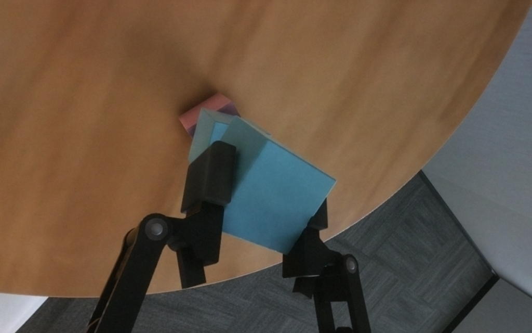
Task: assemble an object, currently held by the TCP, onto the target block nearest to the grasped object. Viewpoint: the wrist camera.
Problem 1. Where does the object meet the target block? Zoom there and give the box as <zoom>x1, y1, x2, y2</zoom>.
<zoom>120, 30, 320, 230</zoom>
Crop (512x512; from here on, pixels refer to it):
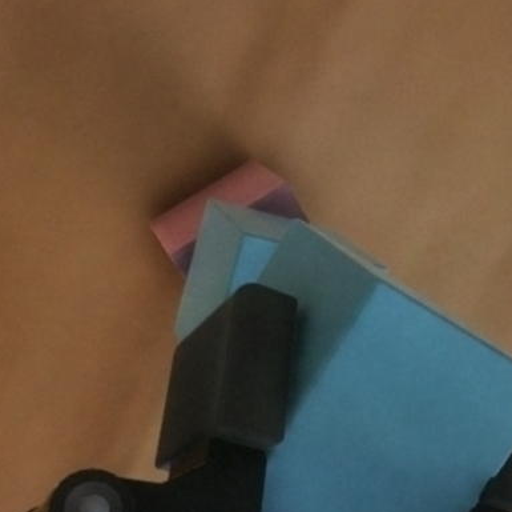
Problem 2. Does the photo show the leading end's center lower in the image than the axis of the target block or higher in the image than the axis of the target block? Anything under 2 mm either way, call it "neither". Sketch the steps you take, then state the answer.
Leading end at [322, 350], target block at [297, 326]
Gap along the axis ≈ 29.5 mm
Pushed straight on, it lands at [268, 290]
Its miss has a component of 39.7 px toward the top of the picture
Scale that way ≈ 5.03 px/mm
Offset = 39.7 / 5.03 = 7.9 mm
Answer: Higher
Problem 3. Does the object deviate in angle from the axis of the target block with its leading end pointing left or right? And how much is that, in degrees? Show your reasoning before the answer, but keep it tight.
Leading end at [322, 350]
30 mm back along its center line: [405, 443]
If it were straight, that would be at [408, 445]
The difference has a component of 2.3 px left
At about 7.88 px/mm, that's 2.3 / 7.88 = 0.3 mm
Its back end leans asin(0.3 / 30) = 1° that way, so its leading end points right
Answer: Right, 1°
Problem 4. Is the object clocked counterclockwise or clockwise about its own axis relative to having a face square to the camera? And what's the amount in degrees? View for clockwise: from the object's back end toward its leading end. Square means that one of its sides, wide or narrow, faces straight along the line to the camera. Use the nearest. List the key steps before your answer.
Across its leading end, its midline runs from [271, 432] to [375, 265]
Square to the camera, that would run from [247, 417] to [396, 284]
So it's rolled about 18° counterclockwise
Answer: Counterclockwise, 18°
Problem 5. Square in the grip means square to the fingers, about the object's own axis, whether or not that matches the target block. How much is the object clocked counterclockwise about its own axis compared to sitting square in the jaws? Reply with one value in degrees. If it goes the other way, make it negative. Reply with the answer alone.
-8
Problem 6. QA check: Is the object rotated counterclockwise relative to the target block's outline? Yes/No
No
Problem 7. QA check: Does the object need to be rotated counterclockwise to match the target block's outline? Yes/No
Yes
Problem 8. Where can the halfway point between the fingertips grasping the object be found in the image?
[357, 390]
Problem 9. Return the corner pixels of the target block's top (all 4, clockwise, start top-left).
[242, 231], [390, 267], [343, 407], [199, 387]
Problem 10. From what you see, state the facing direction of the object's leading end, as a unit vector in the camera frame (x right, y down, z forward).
[-0.38, -0.36, 0.85]
